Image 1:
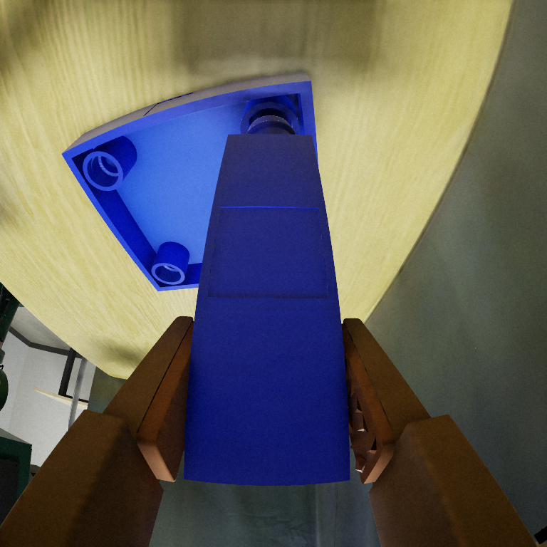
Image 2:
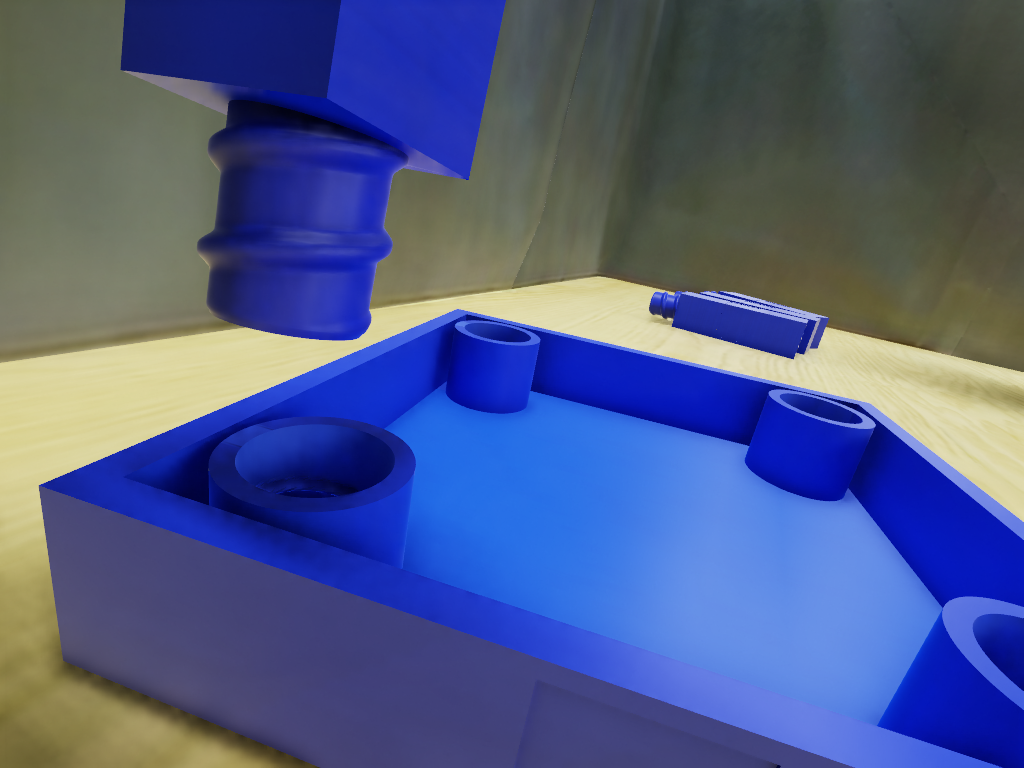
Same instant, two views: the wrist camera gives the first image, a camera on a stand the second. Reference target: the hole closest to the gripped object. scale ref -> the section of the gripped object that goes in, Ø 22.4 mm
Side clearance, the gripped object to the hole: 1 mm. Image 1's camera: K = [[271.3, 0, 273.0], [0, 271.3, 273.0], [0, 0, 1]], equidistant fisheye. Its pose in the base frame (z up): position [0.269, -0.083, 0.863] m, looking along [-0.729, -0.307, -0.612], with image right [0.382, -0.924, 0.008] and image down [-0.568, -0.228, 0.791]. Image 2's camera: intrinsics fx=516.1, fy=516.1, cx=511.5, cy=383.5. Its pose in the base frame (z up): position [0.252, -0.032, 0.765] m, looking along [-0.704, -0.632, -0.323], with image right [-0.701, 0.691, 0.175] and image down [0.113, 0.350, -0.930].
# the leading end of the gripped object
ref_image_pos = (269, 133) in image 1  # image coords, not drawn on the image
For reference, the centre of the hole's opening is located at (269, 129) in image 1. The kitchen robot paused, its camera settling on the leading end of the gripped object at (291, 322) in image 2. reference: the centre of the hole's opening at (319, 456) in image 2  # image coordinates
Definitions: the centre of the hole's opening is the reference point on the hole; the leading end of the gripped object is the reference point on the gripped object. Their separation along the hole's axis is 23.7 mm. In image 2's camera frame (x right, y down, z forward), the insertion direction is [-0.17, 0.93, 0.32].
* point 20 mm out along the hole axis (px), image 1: (269, 144)
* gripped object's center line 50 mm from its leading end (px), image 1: (268, 213)
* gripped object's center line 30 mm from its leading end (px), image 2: (325, 91)
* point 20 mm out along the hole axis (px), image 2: (326, 340)
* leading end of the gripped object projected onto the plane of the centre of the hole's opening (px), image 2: (285, 472)
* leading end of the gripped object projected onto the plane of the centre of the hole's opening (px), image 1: (270, 117)
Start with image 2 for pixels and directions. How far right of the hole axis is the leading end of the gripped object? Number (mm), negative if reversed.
-4.9
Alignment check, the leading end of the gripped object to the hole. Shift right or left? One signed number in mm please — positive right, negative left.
4.9
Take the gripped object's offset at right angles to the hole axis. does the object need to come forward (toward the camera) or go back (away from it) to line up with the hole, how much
back, 5.0 mm
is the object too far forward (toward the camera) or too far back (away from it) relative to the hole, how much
too far forward, 5.0 mm
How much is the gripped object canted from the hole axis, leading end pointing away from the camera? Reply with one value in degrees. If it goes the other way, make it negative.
-5
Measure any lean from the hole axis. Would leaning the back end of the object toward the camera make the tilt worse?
No
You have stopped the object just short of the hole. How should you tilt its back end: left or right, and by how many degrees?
Left, 6°
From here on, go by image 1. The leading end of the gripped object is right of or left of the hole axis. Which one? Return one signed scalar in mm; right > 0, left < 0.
0.1
